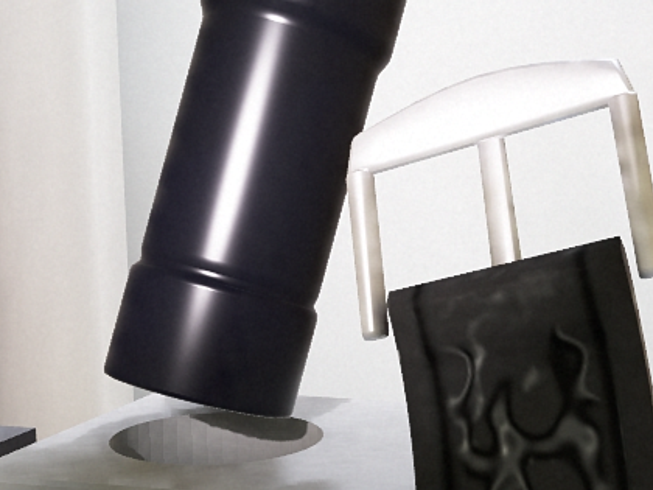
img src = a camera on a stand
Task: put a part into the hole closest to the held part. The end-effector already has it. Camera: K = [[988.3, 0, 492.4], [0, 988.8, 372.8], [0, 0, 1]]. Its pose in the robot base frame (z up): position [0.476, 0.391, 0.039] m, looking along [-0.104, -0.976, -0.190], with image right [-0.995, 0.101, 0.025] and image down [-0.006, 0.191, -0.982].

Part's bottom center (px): [199, 395]
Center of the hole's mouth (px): [219, 436]
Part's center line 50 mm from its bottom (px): [286, 69]
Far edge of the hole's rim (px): [217, 412]
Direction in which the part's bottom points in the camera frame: [-0.26, 0.97, 0.00]
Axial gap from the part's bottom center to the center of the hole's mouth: 5 mm
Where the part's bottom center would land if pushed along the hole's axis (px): [200, 426]

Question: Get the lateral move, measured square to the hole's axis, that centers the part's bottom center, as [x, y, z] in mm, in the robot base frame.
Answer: [-3.7, 5.8, 0.0]

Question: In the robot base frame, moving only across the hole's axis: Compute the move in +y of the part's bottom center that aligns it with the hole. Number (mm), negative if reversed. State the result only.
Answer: 6

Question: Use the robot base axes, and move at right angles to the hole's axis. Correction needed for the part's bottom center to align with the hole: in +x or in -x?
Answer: -x

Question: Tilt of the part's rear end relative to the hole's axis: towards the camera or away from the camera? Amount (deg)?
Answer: Away, 7 deg

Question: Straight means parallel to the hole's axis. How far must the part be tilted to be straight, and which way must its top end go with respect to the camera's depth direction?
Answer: 7 degrees, top end toward the camera

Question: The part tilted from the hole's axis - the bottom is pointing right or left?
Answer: Left

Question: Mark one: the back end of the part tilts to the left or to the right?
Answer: right

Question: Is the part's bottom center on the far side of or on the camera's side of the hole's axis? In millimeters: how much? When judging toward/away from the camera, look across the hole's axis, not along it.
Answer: Far side, 6 mm

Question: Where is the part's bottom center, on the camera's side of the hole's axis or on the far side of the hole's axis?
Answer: Far side

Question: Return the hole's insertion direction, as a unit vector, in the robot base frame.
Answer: [0.00, 0.00, -1.00]
